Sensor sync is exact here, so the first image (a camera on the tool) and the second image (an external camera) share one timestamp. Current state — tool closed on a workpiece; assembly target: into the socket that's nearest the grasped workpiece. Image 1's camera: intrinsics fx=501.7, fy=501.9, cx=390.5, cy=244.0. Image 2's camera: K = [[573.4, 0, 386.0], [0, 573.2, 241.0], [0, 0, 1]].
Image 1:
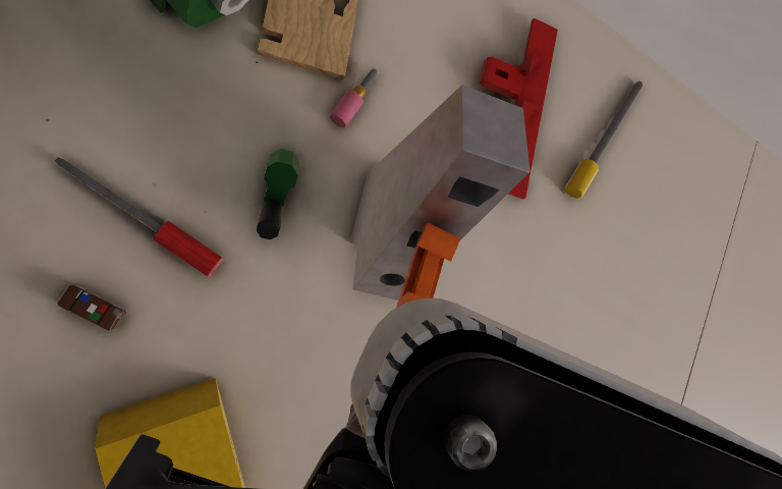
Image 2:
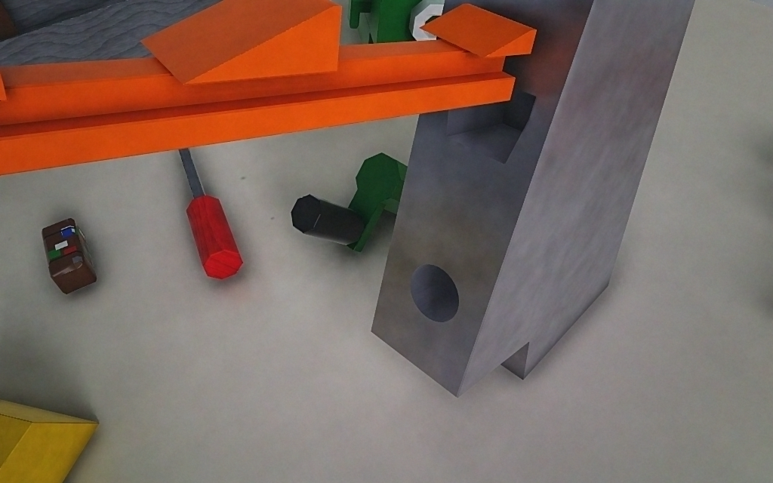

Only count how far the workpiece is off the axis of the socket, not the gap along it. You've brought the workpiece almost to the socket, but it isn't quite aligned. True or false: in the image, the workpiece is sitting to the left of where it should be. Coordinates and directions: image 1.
False
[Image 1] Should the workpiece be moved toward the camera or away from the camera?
away from the camera
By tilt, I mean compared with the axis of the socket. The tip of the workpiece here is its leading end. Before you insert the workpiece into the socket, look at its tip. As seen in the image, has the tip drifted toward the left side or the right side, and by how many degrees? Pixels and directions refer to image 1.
The right side, 13 degrees
